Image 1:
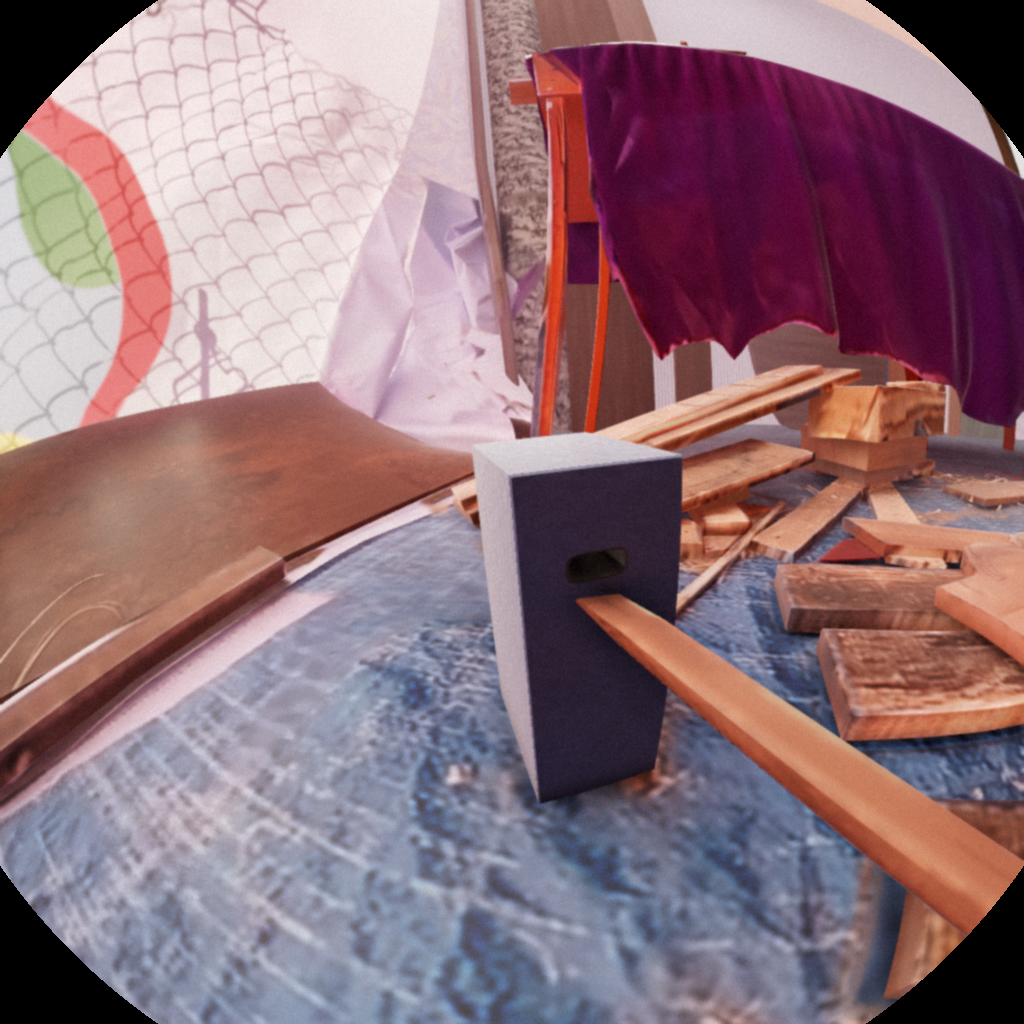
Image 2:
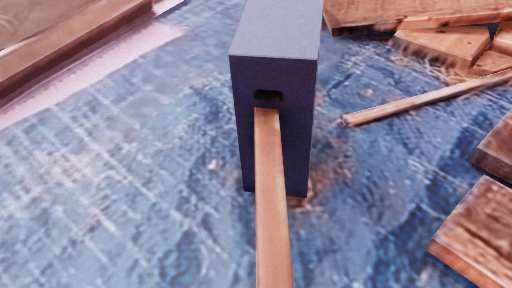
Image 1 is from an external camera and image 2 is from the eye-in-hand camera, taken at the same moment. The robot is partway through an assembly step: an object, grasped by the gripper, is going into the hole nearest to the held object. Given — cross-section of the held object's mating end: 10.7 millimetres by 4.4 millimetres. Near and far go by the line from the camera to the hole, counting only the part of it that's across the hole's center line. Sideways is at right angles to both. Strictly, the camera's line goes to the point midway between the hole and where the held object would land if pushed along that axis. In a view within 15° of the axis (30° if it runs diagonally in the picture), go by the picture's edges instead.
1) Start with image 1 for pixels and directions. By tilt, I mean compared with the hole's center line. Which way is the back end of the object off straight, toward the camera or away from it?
Away from the camera, by 8°.
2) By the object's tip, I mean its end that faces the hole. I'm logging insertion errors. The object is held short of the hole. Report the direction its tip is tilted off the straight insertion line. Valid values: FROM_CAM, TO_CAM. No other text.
TO_CAM
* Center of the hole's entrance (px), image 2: [268, 95]
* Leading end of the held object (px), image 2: [266, 108]
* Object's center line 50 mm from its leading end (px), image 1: [810, 766]
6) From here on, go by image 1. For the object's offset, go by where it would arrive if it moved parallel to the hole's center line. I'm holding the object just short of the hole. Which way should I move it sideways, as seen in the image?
Right.
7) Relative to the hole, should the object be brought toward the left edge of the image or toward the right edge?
It should be brought toward the right edge.
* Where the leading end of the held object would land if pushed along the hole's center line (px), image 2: [266, 105]
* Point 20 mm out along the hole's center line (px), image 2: [260, 128]
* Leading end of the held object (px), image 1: [598, 597]
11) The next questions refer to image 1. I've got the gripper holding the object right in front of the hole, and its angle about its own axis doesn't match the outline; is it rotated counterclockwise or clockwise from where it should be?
It's rotated 12° clockwise from where it should be.
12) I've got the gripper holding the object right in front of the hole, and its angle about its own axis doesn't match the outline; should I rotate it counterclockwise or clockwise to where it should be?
Rotate it 12° counterclockwise.
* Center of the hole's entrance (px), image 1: [597, 565]
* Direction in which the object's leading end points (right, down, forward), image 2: [-0.01, -0.76, 0.65]
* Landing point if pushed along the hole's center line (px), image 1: [594, 593]
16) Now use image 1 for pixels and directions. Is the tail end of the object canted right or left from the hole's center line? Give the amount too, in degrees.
Right, 6 degrees
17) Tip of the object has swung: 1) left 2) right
1
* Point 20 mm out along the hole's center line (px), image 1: [648, 612]
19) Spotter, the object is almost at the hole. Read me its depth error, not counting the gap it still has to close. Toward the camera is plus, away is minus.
-4.2 mm
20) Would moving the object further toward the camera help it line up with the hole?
Yes
